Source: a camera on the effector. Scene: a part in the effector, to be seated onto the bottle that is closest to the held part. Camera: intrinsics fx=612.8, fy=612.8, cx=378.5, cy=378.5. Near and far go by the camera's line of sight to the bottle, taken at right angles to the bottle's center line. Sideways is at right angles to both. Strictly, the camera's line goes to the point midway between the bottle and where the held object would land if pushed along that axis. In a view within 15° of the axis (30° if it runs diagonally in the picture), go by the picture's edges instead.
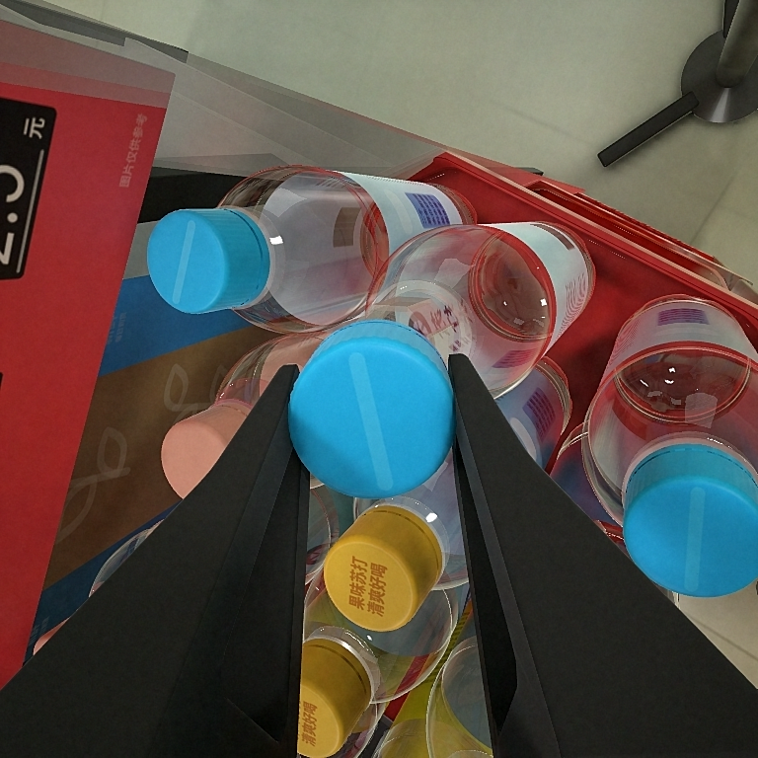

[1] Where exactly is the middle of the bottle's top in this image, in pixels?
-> [389, 350]
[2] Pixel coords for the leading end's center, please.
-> [376, 392]
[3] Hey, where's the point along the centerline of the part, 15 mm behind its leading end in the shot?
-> [373, 414]
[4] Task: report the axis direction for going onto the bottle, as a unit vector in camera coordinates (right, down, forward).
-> [0.41, -0.24, 0.88]
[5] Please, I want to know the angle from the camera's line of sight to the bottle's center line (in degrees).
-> 26.2
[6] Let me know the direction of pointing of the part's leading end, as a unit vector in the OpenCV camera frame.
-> [0.04, -0.23, 0.97]
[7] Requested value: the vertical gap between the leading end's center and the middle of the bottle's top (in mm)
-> 31.1
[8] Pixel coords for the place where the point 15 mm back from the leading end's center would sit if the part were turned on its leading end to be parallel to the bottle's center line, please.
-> [341, 414]
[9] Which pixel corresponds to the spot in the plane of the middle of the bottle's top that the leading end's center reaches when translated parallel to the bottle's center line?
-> [429, 360]
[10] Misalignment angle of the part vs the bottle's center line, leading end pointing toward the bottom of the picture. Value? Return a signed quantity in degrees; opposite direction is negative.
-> -9.8
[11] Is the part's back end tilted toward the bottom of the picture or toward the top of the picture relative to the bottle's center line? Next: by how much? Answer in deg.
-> 9.8° down
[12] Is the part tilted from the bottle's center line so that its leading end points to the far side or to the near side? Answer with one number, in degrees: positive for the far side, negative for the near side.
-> 20.0
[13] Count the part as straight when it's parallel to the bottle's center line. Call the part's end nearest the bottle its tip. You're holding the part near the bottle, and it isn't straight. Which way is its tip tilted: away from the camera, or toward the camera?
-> away
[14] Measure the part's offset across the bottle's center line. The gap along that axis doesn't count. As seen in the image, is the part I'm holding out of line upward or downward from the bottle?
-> downward
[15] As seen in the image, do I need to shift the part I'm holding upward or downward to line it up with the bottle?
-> upward
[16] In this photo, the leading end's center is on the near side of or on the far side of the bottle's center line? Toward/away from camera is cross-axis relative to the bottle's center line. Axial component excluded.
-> near side
